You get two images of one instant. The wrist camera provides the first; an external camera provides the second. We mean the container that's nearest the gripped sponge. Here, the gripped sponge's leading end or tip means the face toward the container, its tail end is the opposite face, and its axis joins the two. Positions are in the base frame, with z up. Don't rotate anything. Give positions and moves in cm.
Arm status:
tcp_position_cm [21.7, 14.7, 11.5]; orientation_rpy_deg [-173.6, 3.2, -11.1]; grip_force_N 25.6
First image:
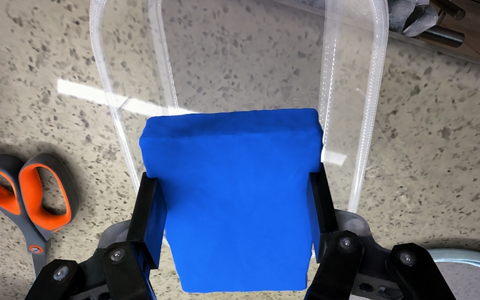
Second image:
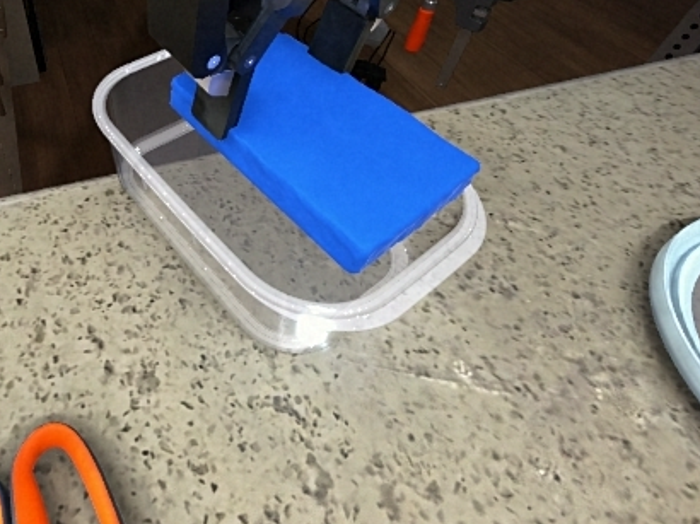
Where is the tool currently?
[21.7, 14.7, 11.5]
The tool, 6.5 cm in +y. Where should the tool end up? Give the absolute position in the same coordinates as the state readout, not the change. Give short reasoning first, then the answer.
Now at [21.7, 14.7, 11.5]
Move by [0.0, 6.5, 0.0]
x: 21.7 + 0.0 = 21.7
y: 14.7 + 6.5 = 21.2
z: 11.5 + 0.0 = 11.5
Final answer: [21.7, 21.2, 11.5]
